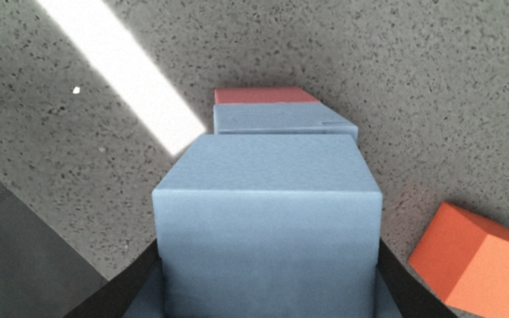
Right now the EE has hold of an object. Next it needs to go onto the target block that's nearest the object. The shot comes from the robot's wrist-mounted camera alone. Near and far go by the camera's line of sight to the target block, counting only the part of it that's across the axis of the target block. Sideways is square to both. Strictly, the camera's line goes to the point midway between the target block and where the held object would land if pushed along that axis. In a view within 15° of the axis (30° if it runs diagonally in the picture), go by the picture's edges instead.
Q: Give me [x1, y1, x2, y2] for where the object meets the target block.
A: [80, 8, 390, 318]
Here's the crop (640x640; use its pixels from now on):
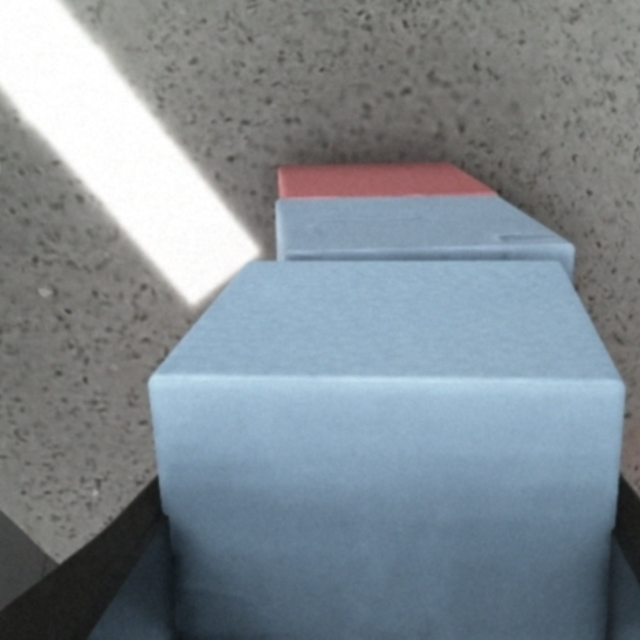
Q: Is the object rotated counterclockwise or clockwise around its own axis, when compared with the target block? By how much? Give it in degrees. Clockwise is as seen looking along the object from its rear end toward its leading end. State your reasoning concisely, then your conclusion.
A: Across its leading end, its midline runs from [255, 404] to [554, 408]
Matched to the target block, that would run from [255, 400] to [554, 413]
So it's rolled about 2° counterclockwise
Answer: counterclockwise, 2 degrees
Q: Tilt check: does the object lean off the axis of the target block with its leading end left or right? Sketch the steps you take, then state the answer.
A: Leading end at [402, 406]
50 mm back along its center line: [386, 567]
If it were straight, that would be at [468, 564]
The difference has a component of 75.3 px left
At about 7.7 px/mm, that's 75.3 / 7.7 = 9.8 mm
Its rear end leans asin(9.8 / 50) = 11° that way, so its leading end points right
Answer: right
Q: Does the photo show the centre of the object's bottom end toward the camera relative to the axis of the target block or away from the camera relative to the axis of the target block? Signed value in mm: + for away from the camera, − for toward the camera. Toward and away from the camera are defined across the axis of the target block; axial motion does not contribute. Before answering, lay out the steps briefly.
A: Leading end at [402, 406], target block at [429, 383]
Gap along the axis ≈ 10.5 mm
Pushed straight on, it lands at [393, 384]
Its miss has a component of 14.2 px toward the camera
Scale that way ≈ 4.59 px/mm
Offset = 14.2 / 4.59 = 3.1 mm
Answer: -3.1
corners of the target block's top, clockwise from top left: [283, 250], [579, 243], [556, 498], [288, 515]
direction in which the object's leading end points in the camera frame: [0.09, -0.31, 0.95]
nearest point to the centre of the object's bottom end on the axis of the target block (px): [441, 405]
